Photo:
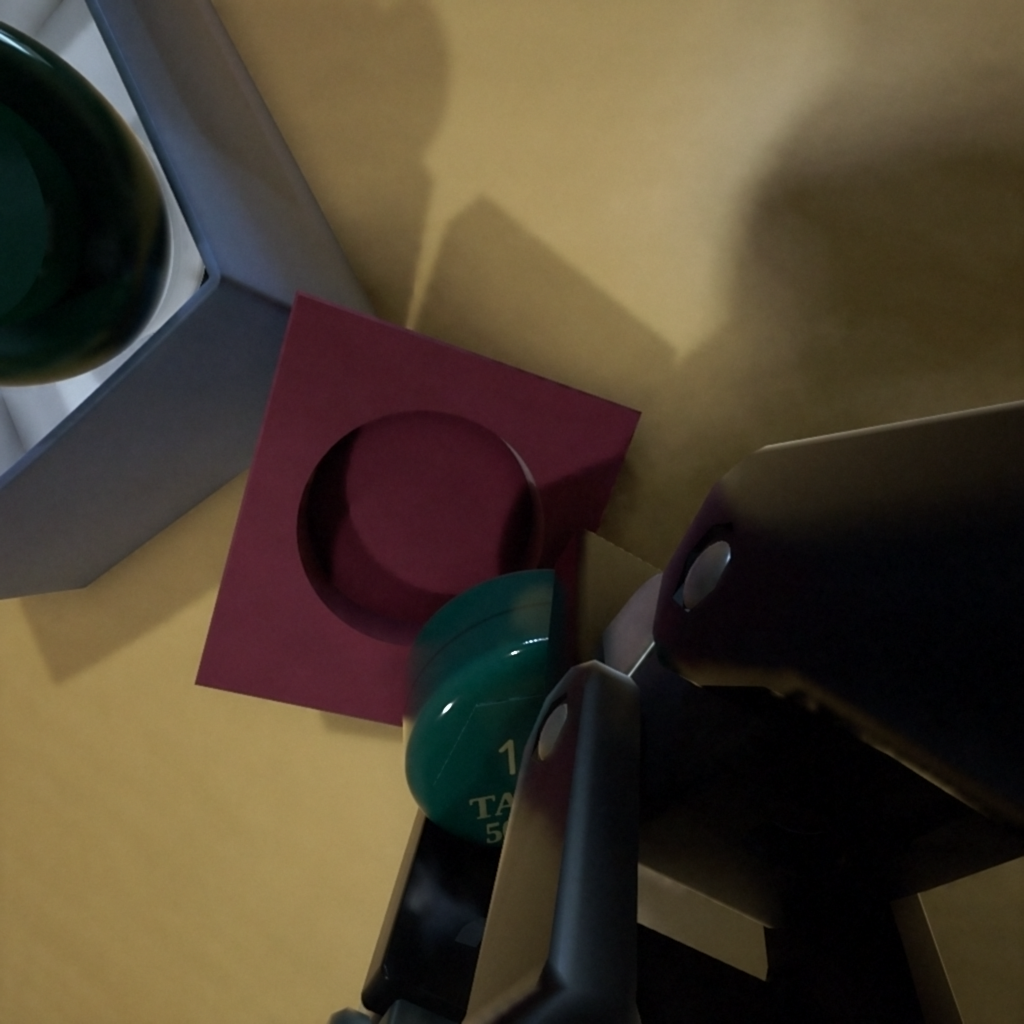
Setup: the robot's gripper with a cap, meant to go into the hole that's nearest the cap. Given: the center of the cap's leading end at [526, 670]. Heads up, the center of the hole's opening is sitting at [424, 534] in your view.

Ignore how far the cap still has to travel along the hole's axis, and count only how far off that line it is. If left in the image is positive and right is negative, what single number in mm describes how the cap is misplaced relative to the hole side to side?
-10.5 mm
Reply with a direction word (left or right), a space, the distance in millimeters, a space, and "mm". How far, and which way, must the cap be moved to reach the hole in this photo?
left 10.5 mm
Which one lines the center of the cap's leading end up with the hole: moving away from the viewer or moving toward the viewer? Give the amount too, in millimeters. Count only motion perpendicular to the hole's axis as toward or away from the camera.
Toward, 22.2 mm
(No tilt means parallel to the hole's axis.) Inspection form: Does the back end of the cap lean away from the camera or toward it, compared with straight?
The back end leans 14° away from the camera.
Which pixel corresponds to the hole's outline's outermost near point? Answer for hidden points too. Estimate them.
[390, 413]
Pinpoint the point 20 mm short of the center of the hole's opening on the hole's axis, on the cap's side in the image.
[427, 572]
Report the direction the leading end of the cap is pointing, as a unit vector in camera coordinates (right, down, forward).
[-0.19, -0.46, 0.87]
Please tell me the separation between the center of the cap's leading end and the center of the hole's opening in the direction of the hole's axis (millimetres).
14.8 mm
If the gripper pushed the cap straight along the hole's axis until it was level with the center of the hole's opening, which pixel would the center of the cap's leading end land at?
[511, 631]
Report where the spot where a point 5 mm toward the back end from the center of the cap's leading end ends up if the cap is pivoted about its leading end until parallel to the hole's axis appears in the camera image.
[532, 686]
